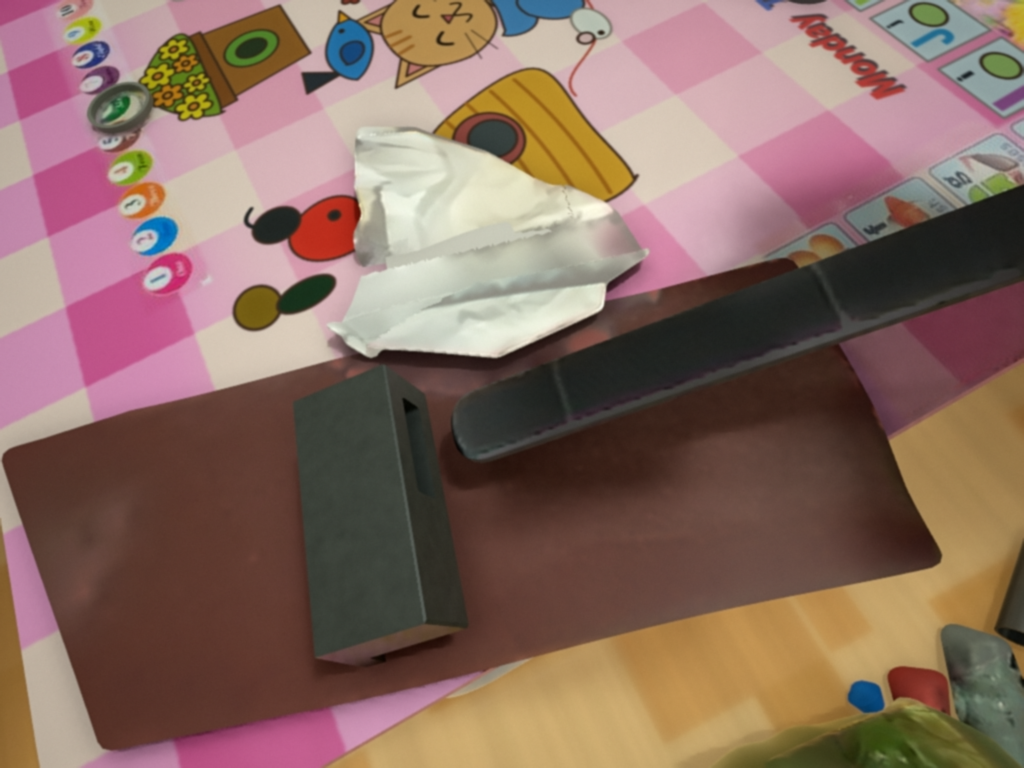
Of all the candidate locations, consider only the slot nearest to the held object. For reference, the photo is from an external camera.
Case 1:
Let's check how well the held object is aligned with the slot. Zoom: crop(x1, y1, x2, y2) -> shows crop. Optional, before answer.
crop(320, 240, 650, 570)
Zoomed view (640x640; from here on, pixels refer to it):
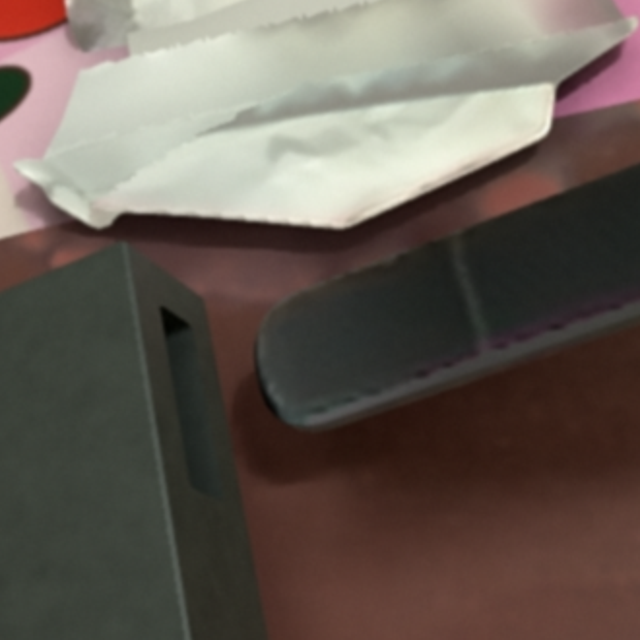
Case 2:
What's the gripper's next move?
Tilt the held object's back end 4.3° to the far side, pivoting on its leading end. Move the held object 17 mm to the near side. Then slide it straight in.
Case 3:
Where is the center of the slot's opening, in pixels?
x=191, y=401
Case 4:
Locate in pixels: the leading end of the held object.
x=261, y=376
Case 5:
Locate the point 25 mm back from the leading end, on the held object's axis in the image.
x=425, y=317
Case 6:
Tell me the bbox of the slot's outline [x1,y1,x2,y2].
[158, 303, 224, 502]
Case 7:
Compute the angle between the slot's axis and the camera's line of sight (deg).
67.3
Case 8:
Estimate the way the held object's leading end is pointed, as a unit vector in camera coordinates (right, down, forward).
[-0.89, 0.33, 0.30]
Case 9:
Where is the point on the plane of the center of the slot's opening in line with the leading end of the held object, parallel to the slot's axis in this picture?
x=235, y=386
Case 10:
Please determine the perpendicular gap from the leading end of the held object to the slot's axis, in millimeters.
17
